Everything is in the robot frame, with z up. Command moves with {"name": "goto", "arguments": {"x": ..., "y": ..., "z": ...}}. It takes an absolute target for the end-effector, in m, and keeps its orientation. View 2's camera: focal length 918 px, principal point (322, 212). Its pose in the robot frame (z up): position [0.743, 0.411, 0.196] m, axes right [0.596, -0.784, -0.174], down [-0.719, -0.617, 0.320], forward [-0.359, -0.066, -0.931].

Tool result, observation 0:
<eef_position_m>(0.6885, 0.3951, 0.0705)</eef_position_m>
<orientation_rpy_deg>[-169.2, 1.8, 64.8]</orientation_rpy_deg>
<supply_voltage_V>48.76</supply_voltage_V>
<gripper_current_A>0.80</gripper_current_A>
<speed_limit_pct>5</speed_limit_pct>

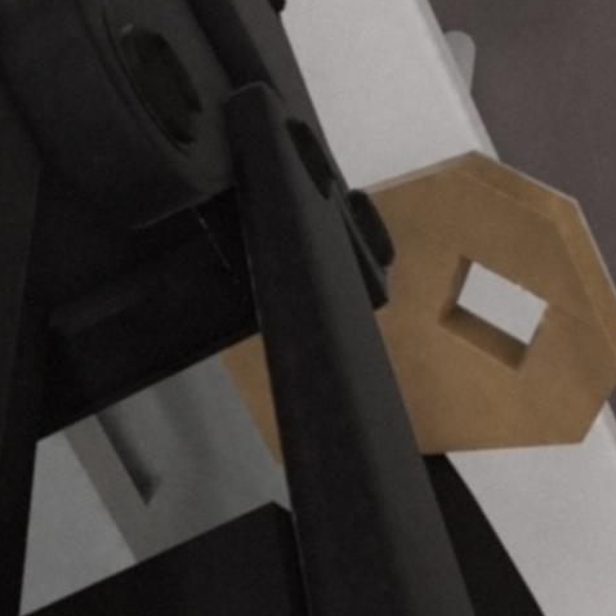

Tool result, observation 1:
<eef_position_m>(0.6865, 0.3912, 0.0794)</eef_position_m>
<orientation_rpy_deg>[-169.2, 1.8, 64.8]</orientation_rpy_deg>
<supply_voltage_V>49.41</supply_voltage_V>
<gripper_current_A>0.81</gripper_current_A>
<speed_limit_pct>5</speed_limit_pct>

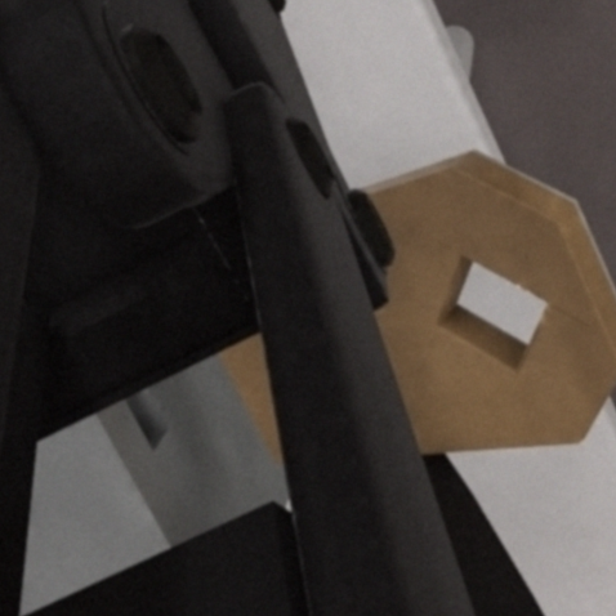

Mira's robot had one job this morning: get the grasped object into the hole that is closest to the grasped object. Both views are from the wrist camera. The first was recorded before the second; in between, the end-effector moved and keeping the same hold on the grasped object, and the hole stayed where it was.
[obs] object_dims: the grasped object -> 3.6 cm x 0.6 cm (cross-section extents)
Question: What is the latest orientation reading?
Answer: [-169.2, 1.8, 64.8]
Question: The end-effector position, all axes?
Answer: (0.6865, 0.3912, 0.0794)
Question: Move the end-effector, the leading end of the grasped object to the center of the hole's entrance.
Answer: {"name": "goto", "arguments": {"x": 0.6710, "y": 0.4075, "z": 0.0749}}
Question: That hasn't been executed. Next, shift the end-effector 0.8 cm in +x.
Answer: {"name": "goto", "arguments": {"x": 0.6945, "y": 0.3912, "z": 0.0794}}
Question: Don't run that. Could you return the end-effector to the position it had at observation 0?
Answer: {"name": "goto", "arguments": {"x": 0.6885, "y": 0.3951, "z": 0.0705}}
